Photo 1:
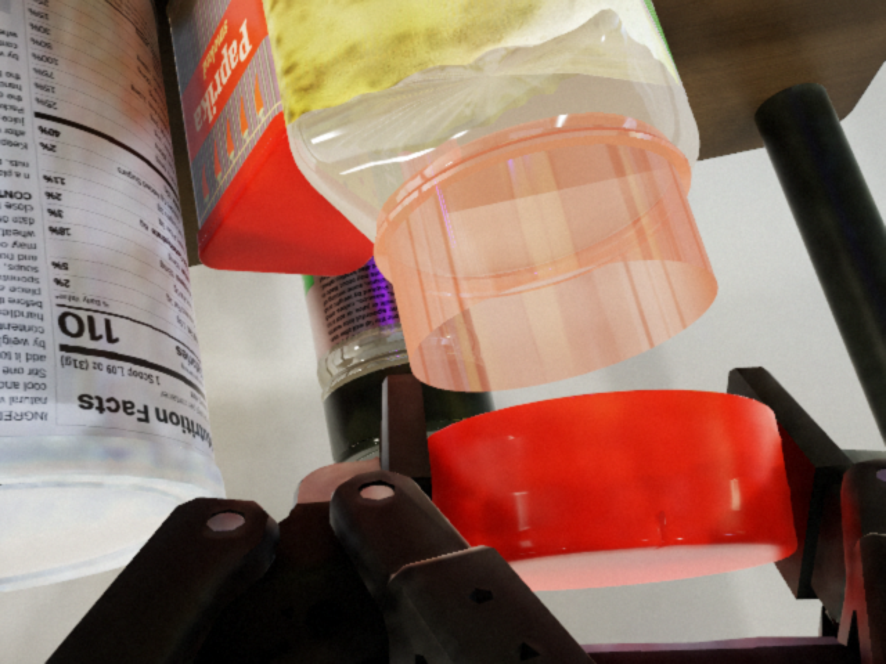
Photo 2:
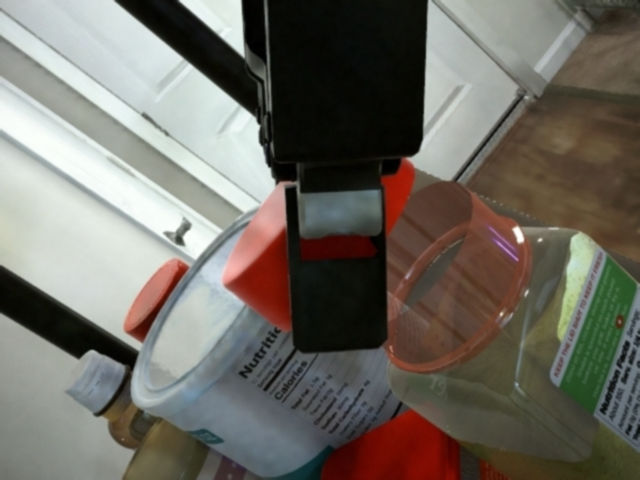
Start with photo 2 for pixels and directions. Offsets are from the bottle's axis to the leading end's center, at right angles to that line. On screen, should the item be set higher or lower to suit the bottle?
higher
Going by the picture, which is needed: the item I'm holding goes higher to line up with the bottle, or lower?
higher
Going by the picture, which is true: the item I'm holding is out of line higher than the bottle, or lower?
lower
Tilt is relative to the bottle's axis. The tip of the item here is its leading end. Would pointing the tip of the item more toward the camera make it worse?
Yes
